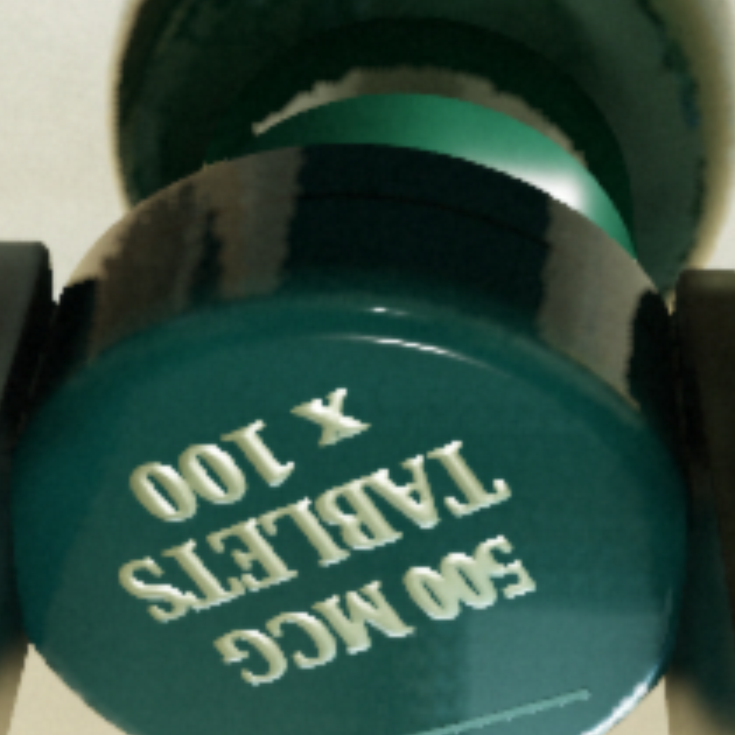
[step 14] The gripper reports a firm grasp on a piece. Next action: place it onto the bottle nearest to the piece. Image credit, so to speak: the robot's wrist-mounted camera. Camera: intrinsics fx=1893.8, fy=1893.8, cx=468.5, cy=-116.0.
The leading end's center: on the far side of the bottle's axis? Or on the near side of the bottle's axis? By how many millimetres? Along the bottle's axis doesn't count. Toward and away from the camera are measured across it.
far side, 2.5 mm
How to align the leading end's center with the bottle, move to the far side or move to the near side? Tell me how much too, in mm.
near side, 2.5 mm
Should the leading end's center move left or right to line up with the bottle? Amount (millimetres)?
right, 1.7 mm
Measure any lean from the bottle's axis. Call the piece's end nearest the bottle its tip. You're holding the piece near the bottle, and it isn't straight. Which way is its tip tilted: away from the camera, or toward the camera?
toward
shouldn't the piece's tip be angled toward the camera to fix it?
no
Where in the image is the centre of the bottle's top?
(406, 302)
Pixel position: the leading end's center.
(367, 400)
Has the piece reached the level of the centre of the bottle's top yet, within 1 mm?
no
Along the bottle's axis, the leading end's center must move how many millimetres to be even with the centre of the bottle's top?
7.3 mm
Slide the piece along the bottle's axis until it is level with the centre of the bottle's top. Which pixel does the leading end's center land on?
(376, 331)
